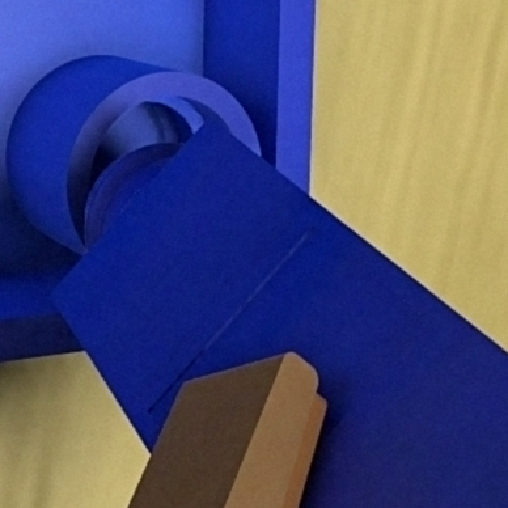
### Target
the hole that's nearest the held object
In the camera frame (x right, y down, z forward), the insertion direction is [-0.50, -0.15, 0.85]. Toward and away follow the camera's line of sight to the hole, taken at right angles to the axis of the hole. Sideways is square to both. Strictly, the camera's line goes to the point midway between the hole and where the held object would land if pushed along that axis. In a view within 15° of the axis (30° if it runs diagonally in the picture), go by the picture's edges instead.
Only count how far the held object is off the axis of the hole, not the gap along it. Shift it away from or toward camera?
Away
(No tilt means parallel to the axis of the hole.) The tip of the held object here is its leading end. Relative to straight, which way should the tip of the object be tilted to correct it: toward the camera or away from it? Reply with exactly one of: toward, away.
toward
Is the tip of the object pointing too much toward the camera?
No
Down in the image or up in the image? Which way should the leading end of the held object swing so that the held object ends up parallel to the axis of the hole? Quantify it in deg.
10° down
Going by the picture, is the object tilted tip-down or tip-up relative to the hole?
tip-up
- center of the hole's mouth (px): [167, 178]
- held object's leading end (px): [153, 210]
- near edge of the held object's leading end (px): [91, 184]
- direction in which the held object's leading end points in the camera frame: [-0.37, -0.28, 0.89]
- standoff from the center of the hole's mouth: 0.004 m
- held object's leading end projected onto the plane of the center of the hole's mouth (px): [141, 205]
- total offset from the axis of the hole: 0.006 m
